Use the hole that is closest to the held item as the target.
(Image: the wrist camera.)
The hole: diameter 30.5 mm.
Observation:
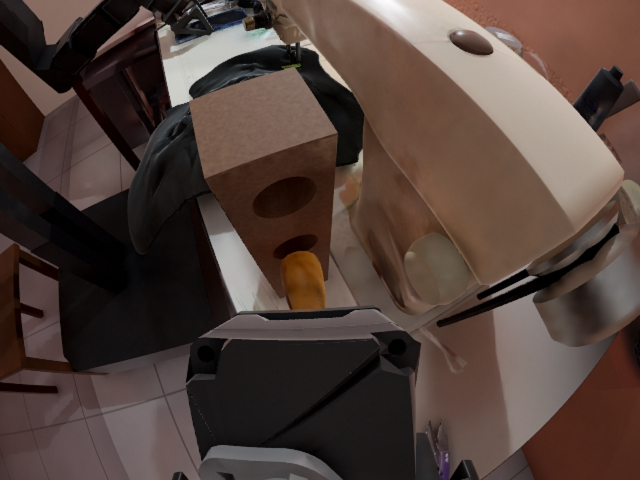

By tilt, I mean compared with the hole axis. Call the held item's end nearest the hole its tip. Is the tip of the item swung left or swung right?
It's swung right.
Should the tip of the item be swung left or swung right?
It should be swung left.
